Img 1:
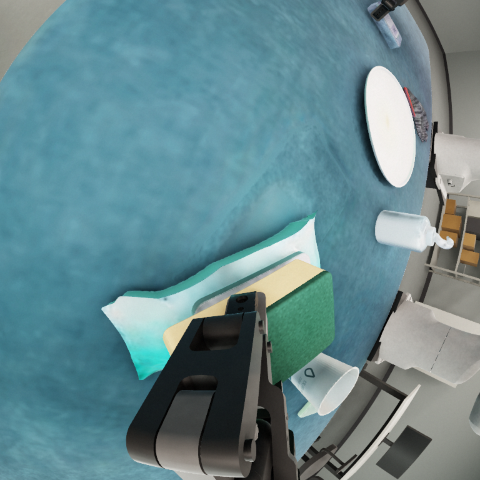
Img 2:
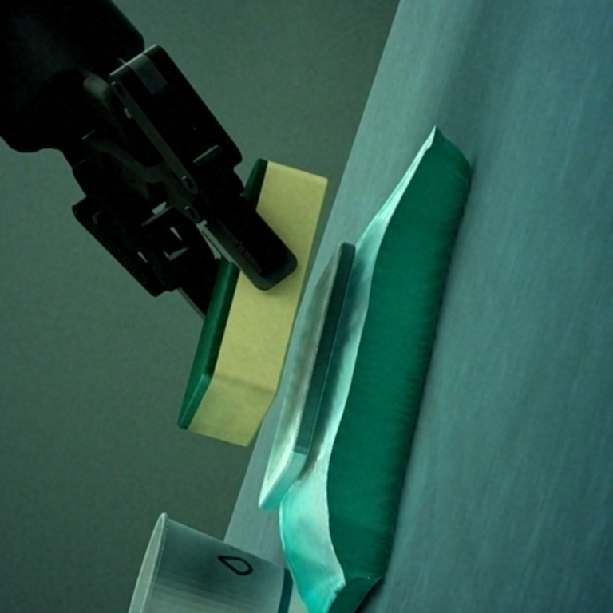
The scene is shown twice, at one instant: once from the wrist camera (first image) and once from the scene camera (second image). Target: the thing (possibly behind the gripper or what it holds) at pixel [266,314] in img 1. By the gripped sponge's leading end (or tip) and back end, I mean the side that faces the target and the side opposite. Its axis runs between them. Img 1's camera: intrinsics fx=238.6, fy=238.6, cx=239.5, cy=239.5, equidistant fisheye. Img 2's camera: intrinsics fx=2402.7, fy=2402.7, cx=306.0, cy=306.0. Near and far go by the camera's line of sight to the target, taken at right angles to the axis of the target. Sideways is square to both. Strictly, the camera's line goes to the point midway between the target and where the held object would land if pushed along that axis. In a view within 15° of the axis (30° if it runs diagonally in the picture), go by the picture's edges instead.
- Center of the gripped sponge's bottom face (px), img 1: (248, 329)
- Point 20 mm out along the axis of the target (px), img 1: (283, 325)
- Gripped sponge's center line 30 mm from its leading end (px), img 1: (274, 352)
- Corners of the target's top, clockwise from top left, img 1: (190, 309), (310, 248), (316, 314), (220, 376)
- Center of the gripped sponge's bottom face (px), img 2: (288, 313)
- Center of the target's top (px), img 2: (298, 375)
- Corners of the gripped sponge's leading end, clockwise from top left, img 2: (332, 172), (277, 397), (246, 452), (299, 237)
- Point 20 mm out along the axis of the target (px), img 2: (253, 361)
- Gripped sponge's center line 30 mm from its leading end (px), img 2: (220, 293)
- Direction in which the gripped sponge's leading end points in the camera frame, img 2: [0.95, 0.28, 0.11]
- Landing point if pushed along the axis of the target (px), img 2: (313, 320)
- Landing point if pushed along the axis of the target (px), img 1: (239, 322)
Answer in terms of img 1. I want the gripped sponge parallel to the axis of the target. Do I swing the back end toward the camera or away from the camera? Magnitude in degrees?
0.0 degrees
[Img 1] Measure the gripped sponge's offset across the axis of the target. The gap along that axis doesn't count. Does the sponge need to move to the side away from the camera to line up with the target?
Yes
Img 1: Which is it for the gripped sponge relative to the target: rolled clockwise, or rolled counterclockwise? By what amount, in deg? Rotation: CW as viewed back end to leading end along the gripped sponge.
Counterclockwise, 1.7 degrees
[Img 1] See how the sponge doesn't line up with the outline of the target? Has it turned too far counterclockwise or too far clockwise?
counterclockwise
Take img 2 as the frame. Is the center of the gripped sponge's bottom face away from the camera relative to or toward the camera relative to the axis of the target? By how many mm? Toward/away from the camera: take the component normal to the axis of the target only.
Away, 3.2 mm
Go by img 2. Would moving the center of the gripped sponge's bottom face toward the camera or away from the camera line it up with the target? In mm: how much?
Toward, 3.2 mm
